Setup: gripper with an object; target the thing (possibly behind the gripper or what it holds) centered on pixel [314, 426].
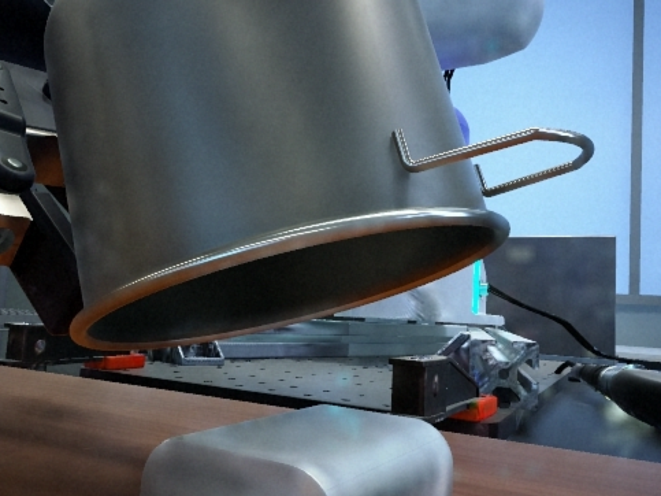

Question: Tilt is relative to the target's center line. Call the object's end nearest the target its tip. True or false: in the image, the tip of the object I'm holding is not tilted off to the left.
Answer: True

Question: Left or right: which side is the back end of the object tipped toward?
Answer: Left

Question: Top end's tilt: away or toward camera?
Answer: away

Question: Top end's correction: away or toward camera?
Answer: toward

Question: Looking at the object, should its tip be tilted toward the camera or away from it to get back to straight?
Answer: away

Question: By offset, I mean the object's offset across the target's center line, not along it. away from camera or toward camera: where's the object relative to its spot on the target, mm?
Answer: away from camera, 23.6 mm

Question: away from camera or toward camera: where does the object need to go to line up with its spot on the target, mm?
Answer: toward camera, 23.6 mm

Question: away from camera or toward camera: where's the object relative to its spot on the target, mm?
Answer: away from camera, 23.6 mm

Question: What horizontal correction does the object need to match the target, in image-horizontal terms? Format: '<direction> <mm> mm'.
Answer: right 4.7 mm
